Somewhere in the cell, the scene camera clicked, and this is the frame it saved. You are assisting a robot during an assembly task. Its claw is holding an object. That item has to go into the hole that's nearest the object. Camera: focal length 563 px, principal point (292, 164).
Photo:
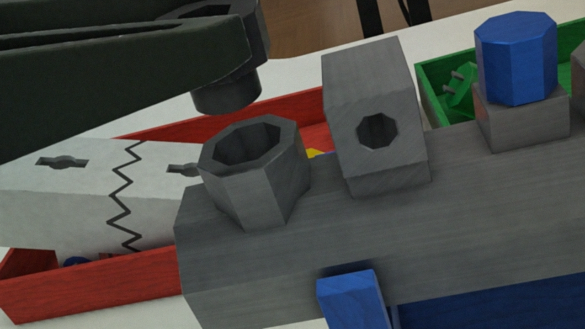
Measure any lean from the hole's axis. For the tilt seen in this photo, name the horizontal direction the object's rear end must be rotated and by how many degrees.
Left, 4°

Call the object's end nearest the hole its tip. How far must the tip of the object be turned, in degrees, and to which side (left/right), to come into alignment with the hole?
4 degrees, right
